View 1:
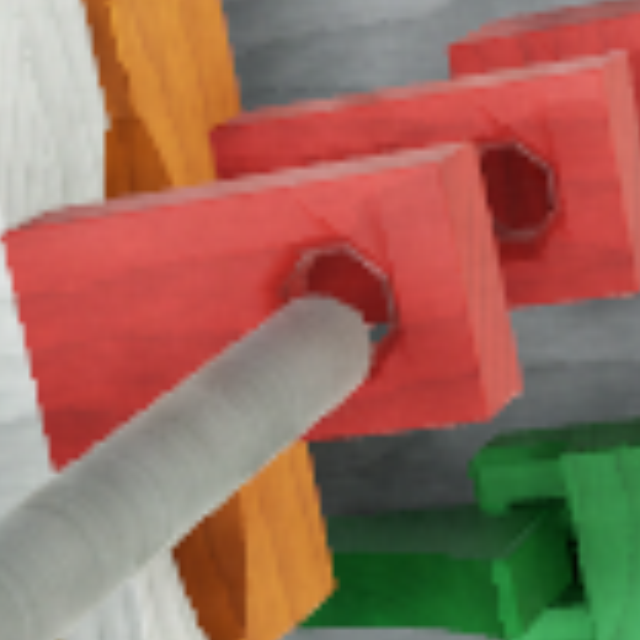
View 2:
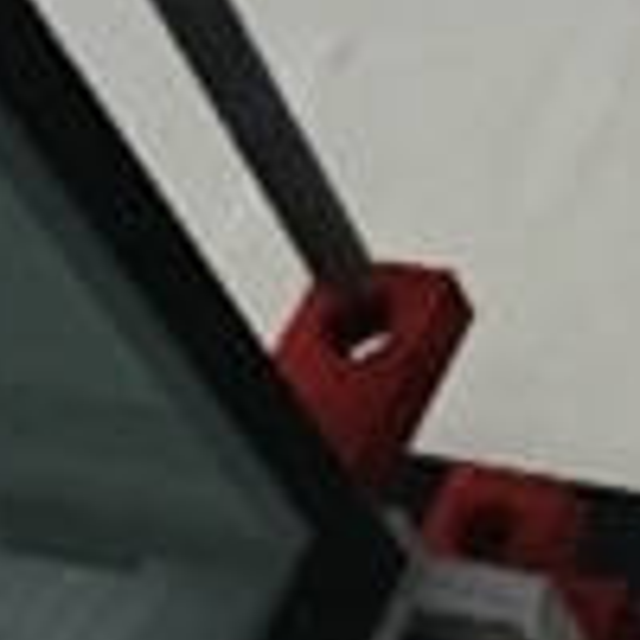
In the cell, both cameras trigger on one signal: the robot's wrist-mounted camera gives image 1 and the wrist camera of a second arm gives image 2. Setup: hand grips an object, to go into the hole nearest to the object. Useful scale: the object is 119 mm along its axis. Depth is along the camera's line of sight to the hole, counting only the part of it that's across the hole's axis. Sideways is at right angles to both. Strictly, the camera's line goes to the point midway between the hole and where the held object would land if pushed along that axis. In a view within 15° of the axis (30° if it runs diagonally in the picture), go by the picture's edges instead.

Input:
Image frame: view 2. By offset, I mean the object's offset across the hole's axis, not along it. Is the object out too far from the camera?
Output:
Yes

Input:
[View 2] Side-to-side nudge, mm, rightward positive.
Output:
-2 mm
